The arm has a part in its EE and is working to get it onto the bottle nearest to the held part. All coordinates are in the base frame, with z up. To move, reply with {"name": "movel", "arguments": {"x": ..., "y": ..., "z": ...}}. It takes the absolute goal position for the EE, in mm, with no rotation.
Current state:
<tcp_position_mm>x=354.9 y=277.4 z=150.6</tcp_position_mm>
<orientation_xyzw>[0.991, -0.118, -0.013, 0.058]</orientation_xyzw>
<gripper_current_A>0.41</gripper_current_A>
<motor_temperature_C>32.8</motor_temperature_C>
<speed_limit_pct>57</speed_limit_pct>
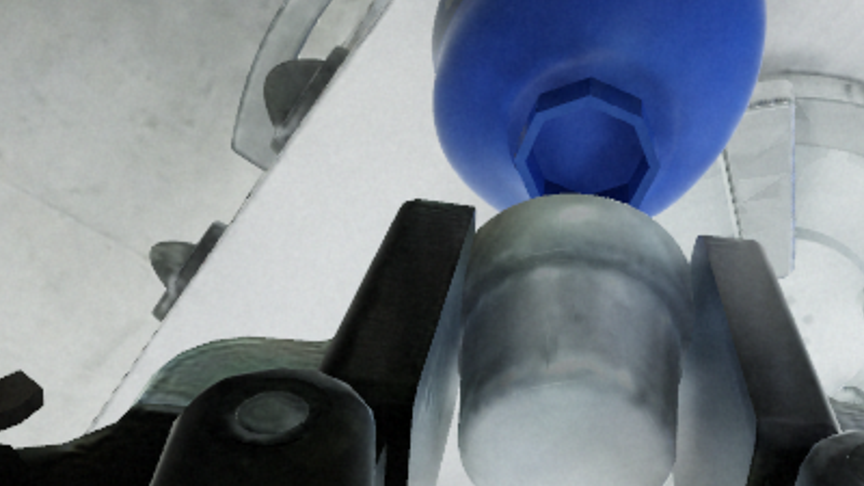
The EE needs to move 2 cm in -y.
{"name": "movel", "arguments": {"x": 354.9, "y": 257.4, "z": 150.6}}
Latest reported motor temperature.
32.8 C
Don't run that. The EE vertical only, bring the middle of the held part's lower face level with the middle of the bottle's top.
{"name": "movel", "arguments": {"x": 354.9, "y": 277.4, "z": 113.7}}
